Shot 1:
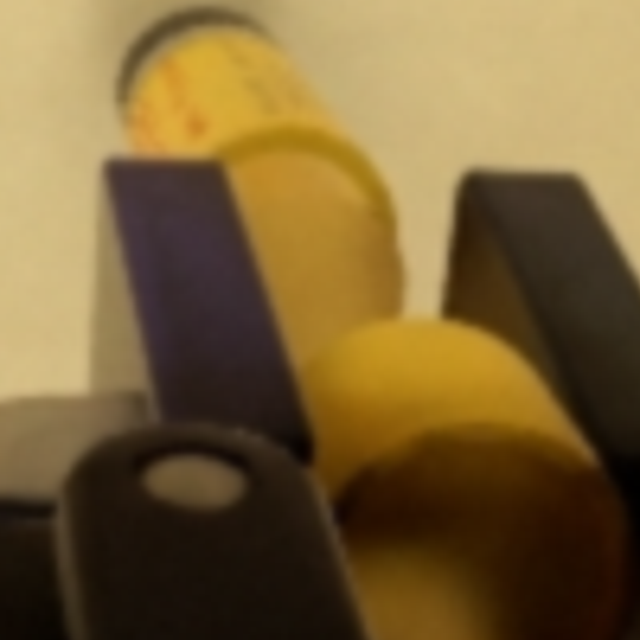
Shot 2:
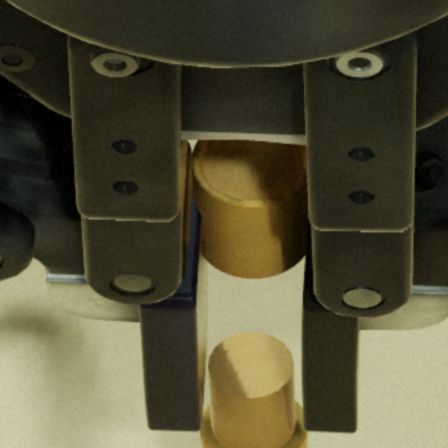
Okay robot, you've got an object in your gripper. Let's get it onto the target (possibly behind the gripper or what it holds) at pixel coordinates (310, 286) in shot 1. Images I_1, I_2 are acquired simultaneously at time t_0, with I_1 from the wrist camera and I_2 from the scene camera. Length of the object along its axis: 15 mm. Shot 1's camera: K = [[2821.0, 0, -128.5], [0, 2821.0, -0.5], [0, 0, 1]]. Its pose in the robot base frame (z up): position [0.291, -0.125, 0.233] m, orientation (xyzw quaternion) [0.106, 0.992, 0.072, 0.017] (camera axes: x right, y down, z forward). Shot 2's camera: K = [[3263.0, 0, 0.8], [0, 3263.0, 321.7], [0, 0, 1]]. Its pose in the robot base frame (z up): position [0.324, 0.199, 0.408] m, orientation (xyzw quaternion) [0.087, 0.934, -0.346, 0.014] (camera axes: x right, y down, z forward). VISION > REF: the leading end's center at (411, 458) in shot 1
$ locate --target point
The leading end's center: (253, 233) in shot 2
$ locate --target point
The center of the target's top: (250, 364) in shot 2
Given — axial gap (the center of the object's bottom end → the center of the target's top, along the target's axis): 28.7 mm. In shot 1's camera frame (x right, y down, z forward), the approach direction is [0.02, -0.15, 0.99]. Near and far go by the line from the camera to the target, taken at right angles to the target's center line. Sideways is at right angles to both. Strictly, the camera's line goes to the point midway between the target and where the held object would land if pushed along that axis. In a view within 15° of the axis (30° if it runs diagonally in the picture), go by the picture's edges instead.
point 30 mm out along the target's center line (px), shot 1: (391, 433)
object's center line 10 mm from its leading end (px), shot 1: (451, 536)
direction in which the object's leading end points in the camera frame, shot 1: [0.00, -0.21, 0.98]
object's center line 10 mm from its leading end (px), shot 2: (253, 184)
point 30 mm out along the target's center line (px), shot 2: (244, 216)
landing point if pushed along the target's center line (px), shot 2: (259, 374)
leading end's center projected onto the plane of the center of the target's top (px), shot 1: (330, 313)
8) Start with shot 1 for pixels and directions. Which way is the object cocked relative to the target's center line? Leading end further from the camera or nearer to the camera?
nearer
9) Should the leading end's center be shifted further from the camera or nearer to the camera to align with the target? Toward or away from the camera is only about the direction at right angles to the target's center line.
nearer
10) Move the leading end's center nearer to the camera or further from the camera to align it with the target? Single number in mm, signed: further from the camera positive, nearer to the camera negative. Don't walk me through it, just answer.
-2
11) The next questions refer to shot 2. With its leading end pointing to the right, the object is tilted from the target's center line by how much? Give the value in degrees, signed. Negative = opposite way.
-1
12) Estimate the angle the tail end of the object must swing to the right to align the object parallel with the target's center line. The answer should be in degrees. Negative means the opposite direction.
-1
